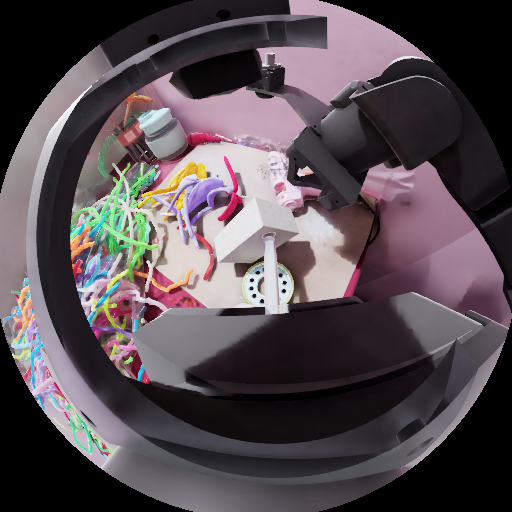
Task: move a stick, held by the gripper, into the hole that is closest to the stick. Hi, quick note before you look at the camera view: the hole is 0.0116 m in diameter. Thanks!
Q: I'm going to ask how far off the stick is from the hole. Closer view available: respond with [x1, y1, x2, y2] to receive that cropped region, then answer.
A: [230, 180, 330, 280]
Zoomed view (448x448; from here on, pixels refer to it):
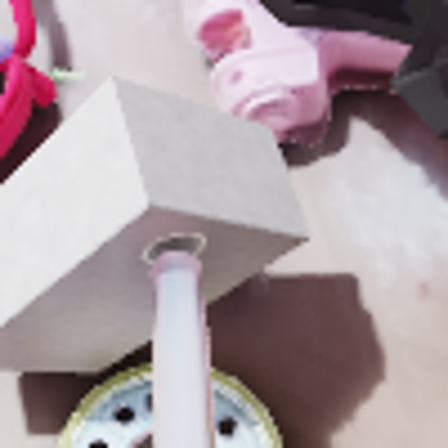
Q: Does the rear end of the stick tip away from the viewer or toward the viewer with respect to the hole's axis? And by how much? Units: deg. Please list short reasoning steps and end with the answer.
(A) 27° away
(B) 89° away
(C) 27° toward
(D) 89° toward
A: If it were straight, the stick would be seen about 67° from end-on
It's seen about 40° from end-on
Its rear end leans 67 - 40 = 27° toward the viewer, so its leading end points away from the viewer
=> C
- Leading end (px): [176, 270]
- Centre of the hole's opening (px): [174, 249]
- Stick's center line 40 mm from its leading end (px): [184, 427]
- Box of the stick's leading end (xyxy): [151, 250, 201, 288]
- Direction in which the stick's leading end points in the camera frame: [0.02, -0.71, 0.70]
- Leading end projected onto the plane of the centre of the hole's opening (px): [173, 257]
